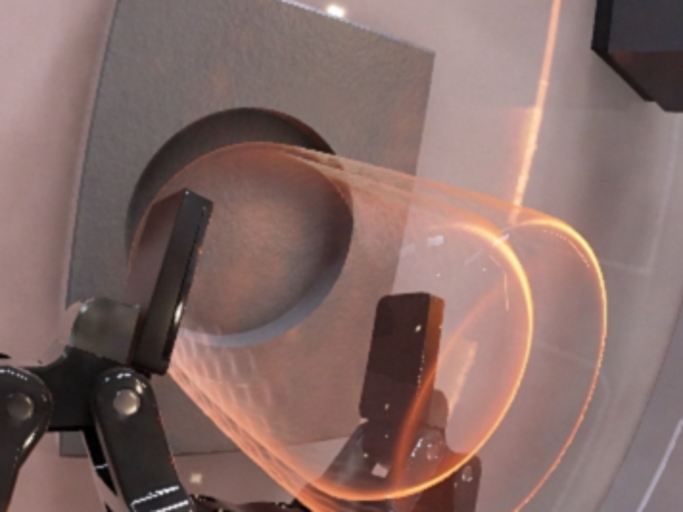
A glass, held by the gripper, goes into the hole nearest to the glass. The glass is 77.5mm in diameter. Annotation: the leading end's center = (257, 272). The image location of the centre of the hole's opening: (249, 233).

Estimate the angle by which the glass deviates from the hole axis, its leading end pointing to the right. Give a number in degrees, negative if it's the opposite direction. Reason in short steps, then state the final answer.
Leading end at (257, 272)
50 mm back along its center line: (354, 328)
If it were straight, that would be at (352, 338)
The difference has a component of 2.2 px to the right
At about 3.99 px/mm, that's 2.2 / 3.99 = 0.6 mm
Its rear end leans asin(0.6 / 50) = 1° that way, so its leading end points to the left
Answer: -1

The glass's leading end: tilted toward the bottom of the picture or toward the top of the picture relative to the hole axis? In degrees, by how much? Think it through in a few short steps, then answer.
Leading end at (257, 272)
50 mm back along its center line: (354, 328)
If it were straight, that would be at (352, 338)
The difference has a component of 8.6 px toward the top of the picture
At about 4.08 px/mm, that's 8.6 / 4.08 = 2.1 mm
Its rear end leans asin(2.1 / 50) = 2° that way, so its leading end points toward the bottom of the picture
Answer: Down, 2°

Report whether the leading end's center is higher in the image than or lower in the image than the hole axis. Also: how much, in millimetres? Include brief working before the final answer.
Leading end at (257, 272), hole at (249, 233)
Gap along the axis ≈ 13.2 mm
Pushed straight in, it lands at (240, 260)
Its miss has a component of 25.8 px toward the bottom of the picture
Scale that way ≈ 2.99 px/mm
Offset = 25.8 / 2.99 = 8.6 mm
Answer: Lower, 8.6 mm
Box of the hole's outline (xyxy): [125, 107, 353, 347]
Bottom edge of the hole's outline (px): (252, 344)
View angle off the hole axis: 27°
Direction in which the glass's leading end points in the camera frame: [-0.49, -0.01, 0.87]
